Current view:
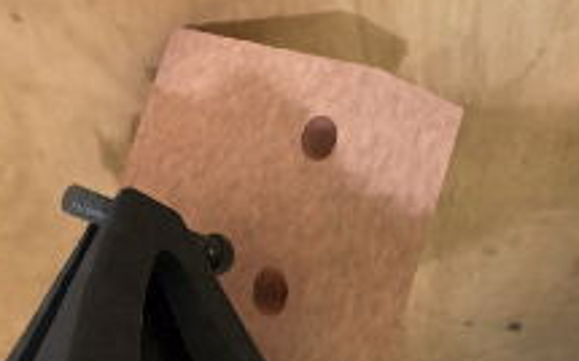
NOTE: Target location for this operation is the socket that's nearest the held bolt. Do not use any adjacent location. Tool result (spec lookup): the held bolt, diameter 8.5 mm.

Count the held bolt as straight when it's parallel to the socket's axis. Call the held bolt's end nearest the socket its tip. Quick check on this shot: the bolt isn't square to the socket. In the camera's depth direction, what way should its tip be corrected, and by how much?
Away from the camera, 1.7°
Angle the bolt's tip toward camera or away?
away
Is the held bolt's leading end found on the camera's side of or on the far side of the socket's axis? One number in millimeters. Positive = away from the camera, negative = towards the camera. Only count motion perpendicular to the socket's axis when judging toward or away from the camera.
2.7
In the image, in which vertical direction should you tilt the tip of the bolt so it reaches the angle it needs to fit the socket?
Up
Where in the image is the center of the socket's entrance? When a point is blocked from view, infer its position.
(269, 291)
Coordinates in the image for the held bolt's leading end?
(224, 258)
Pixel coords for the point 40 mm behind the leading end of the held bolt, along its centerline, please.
(73, 199)
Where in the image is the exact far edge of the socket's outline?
(252, 287)
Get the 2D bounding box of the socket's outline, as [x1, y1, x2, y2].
[252, 266, 287, 317]
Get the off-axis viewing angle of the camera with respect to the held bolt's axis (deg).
49.1 degrees
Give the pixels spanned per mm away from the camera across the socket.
3.4
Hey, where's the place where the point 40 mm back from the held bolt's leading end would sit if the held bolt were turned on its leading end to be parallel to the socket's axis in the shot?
(70, 223)
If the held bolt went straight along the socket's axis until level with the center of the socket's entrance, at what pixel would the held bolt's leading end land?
(264, 267)
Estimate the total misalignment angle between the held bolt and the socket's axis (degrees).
6.5 degrees
